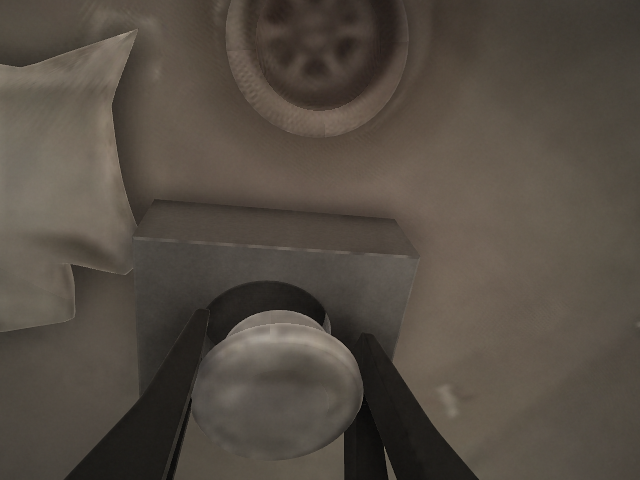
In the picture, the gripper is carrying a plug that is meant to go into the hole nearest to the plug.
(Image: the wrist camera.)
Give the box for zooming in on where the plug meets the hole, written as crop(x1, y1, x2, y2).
crop(120, 170, 430, 480)
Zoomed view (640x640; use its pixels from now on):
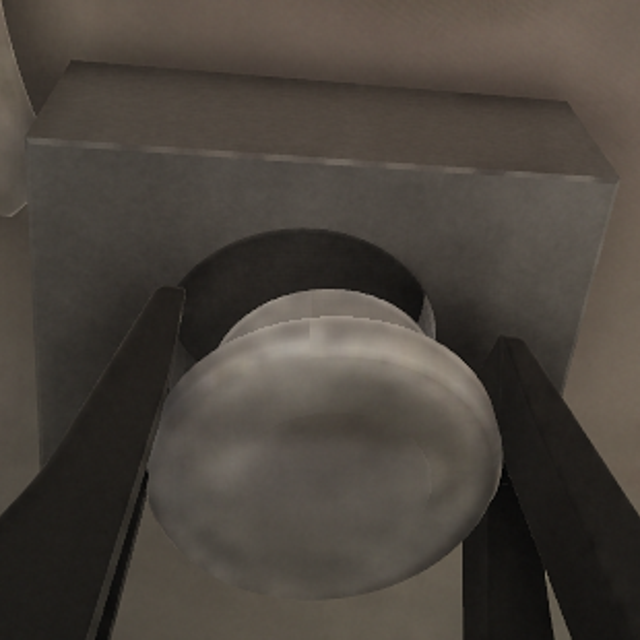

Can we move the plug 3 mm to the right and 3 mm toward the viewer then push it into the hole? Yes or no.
No. That move goes the wrong way. Shift the plug 3 mm to the left and 3 mm toward the viewer. Then slide it straight in.

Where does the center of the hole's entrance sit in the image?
[299, 346]

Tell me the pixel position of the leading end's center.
[324, 381]

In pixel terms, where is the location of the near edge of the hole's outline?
[294, 228]

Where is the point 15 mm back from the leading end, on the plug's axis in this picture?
[327, 467]

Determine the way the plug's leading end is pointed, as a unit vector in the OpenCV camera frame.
[-0.11, -0.45, 0.88]

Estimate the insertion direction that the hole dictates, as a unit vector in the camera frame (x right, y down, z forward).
[-0.12, -0.44, 0.89]

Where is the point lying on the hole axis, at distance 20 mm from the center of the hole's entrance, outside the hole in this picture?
[300, 456]

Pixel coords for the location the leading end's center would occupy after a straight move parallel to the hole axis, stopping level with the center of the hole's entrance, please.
[323, 361]
